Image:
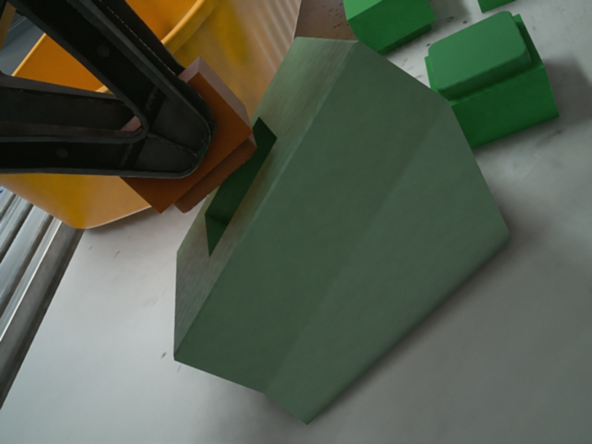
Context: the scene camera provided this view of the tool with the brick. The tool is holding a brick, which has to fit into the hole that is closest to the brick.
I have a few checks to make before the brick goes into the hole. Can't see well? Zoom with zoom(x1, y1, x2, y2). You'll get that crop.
zoom(100, 70, 360, 330)
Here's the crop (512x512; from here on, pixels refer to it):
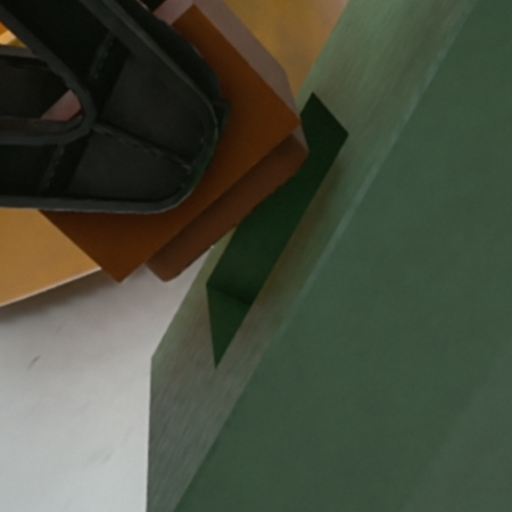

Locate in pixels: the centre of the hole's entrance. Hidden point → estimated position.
x=268, y=218

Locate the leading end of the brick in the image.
x=234, y=194

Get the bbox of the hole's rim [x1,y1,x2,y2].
[205, 91, 349, 370]

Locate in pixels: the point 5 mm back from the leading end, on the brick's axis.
x=209, y=169

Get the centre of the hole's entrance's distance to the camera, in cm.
14.5 cm

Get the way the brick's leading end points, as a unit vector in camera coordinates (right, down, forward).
[0.63, 0.66, 0.40]

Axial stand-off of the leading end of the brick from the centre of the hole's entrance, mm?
4 mm

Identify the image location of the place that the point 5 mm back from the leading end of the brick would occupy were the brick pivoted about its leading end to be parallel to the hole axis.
x=202, y=178

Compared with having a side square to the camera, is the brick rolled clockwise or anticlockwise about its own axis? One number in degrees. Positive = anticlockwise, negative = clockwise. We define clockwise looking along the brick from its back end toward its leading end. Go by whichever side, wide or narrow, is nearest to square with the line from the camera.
-11.7

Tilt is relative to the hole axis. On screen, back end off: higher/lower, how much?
Higher, 17.9°

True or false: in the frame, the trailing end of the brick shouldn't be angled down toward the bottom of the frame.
False

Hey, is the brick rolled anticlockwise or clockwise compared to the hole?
clockwise

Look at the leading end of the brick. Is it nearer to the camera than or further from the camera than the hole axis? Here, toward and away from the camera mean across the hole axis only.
further

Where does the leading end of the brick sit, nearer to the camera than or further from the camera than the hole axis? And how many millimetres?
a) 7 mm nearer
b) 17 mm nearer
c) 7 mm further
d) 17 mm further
c

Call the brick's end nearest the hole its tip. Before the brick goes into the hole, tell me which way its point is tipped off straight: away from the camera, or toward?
Away

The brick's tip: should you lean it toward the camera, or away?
toward
